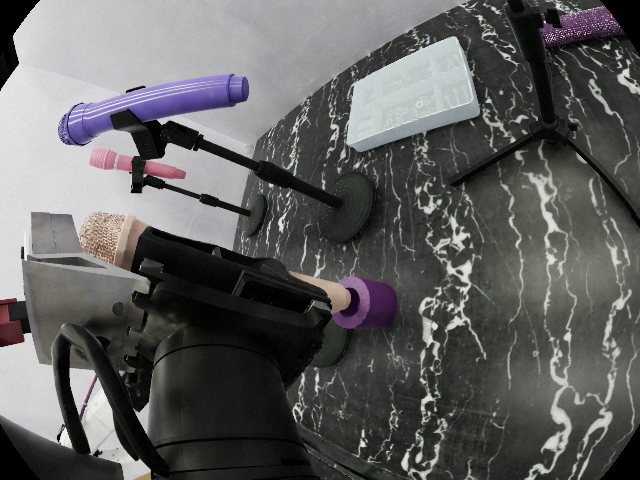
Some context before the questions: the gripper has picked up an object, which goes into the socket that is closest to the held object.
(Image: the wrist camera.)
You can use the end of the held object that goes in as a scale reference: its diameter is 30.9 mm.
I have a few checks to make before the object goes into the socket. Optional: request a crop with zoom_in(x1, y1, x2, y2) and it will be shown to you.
zoom_in(300, 240, 400, 340)
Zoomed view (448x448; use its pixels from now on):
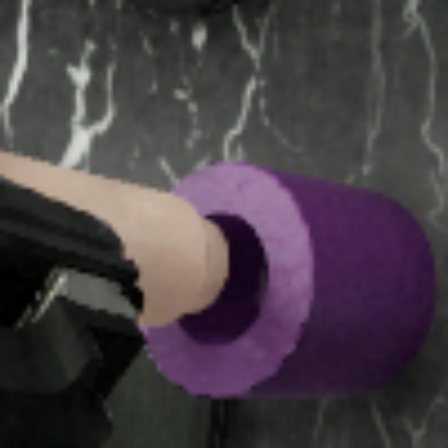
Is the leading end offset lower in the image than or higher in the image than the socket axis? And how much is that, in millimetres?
higher, 2.7 mm
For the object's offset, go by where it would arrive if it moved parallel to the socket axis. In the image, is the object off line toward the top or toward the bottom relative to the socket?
Toward the top
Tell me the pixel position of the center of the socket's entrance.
[216, 279]
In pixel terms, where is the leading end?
[195, 265]
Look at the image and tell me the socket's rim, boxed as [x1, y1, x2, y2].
[168, 212, 268, 346]
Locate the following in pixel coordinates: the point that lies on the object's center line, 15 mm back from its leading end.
[149, 258]
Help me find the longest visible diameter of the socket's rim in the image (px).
134 px
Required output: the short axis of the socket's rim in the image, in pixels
99 px
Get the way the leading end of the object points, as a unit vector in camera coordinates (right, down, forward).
[0.74, 0.26, 0.61]
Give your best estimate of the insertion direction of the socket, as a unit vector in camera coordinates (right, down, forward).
[0.75, 0.24, 0.62]
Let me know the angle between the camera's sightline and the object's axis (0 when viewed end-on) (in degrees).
44°
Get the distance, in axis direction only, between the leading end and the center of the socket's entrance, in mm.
7.5 mm
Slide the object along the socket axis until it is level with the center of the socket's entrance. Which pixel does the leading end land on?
[217, 267]
